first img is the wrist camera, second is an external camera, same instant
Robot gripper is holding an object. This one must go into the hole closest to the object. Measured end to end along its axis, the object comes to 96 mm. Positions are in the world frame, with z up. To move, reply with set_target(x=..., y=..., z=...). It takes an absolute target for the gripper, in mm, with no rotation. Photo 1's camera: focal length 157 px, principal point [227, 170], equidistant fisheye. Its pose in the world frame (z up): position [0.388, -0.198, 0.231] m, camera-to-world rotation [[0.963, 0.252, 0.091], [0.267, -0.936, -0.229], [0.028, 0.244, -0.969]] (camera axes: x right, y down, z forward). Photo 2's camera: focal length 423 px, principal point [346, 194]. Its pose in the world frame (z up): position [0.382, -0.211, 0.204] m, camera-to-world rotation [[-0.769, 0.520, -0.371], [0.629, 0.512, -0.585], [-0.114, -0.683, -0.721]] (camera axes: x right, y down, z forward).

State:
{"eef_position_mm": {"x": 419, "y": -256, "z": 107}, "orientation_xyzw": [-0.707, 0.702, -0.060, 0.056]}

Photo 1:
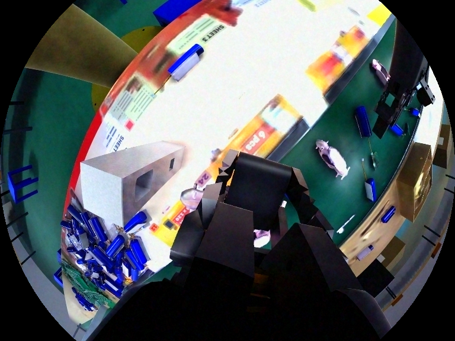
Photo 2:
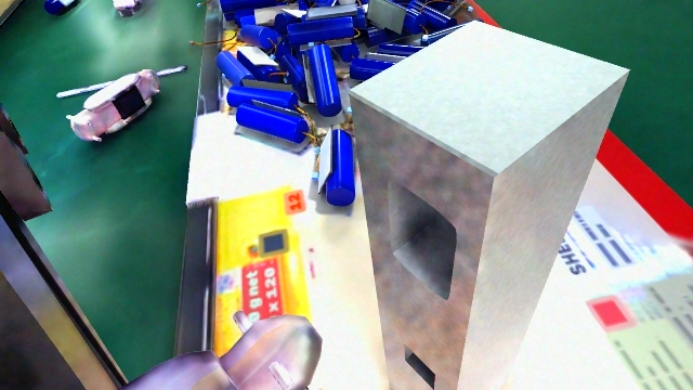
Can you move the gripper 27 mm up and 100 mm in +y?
set_target(x=419, y=-156, z=134)
